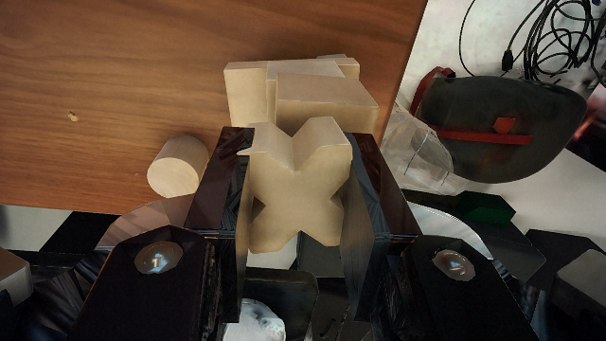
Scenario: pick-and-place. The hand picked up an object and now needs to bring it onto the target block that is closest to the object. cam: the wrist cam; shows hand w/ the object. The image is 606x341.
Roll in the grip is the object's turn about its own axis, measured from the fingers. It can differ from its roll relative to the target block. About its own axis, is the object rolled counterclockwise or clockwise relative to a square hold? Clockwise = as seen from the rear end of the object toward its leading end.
counterclockwise
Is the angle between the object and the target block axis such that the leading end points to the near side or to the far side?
far side
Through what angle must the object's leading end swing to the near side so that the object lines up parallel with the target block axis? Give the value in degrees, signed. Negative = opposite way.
9
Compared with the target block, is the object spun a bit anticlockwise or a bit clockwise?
anticlockwise
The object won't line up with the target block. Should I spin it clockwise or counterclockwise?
Spin it 9° clockwise.
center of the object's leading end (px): (293, 160)
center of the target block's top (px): (323, 149)
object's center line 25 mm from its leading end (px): (297, 202)
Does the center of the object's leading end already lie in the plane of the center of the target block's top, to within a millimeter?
no
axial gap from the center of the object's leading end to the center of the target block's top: 5 mm
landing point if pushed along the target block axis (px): (293, 151)
